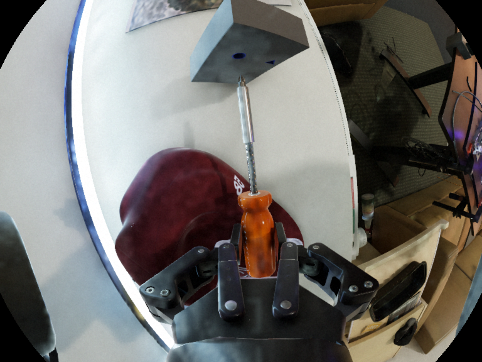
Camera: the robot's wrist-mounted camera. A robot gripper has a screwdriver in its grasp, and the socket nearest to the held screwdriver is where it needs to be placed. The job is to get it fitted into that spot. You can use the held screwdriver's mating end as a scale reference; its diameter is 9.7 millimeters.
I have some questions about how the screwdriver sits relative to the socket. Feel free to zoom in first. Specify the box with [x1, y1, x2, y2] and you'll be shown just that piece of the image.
[190, 30, 290, 130]
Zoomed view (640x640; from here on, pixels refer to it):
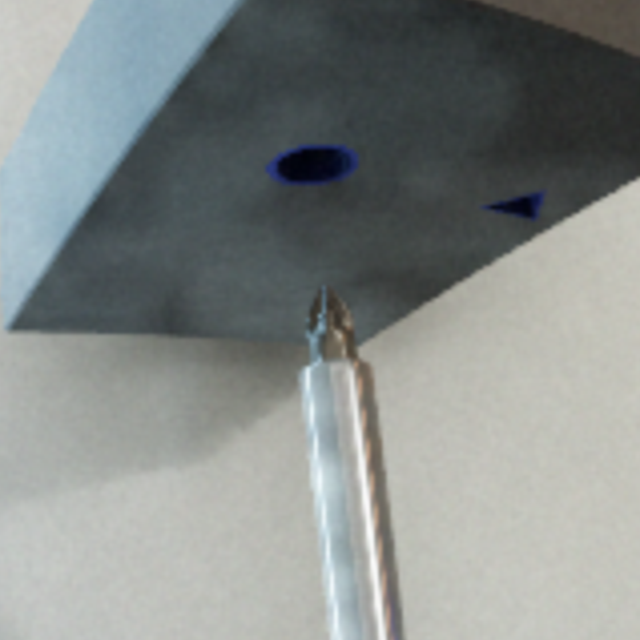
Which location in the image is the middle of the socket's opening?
(313, 165)
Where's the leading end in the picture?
(325, 287)
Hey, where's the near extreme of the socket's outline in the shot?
(311, 147)
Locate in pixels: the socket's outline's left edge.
(275, 169)
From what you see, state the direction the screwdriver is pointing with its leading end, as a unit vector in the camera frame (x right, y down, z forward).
[-0.11, -0.98, -0.18]
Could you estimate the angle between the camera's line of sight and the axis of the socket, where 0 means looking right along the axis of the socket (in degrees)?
61.1
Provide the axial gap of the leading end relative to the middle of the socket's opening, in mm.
18
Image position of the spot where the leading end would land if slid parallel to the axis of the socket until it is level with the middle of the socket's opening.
(312, 173)
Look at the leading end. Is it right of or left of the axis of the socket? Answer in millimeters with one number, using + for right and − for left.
0
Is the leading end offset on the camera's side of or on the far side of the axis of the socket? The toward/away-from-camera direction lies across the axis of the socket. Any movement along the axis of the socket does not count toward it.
far side
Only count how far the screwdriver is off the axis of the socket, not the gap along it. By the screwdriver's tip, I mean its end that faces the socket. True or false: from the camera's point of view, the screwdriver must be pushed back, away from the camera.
False
